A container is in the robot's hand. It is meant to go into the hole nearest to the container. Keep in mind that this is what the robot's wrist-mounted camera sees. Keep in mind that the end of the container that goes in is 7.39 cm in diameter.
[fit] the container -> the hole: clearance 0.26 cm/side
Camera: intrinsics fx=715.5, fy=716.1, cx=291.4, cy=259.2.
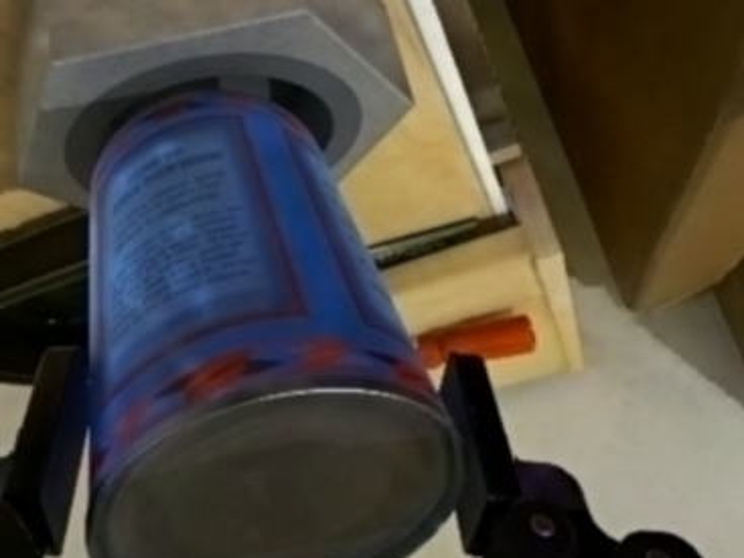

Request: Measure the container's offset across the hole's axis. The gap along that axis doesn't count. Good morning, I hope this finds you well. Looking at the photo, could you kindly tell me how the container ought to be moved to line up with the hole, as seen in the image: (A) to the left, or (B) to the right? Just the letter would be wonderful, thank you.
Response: B
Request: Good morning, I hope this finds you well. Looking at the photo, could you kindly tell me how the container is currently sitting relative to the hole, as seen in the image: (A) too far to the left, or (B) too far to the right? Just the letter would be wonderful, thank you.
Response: A
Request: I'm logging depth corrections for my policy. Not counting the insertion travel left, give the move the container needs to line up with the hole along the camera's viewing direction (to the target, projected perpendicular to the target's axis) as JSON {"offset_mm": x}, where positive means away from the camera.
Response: {"offset_mm": 7}
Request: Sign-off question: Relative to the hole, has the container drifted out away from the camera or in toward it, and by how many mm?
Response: In toward the camera, 7 mm
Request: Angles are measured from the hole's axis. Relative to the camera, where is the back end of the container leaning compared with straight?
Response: Toward the camera
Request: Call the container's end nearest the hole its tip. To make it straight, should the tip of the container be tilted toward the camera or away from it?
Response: The tip should be tilted 29° toward the camera.
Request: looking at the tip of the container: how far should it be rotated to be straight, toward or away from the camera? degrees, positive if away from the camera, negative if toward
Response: -29°
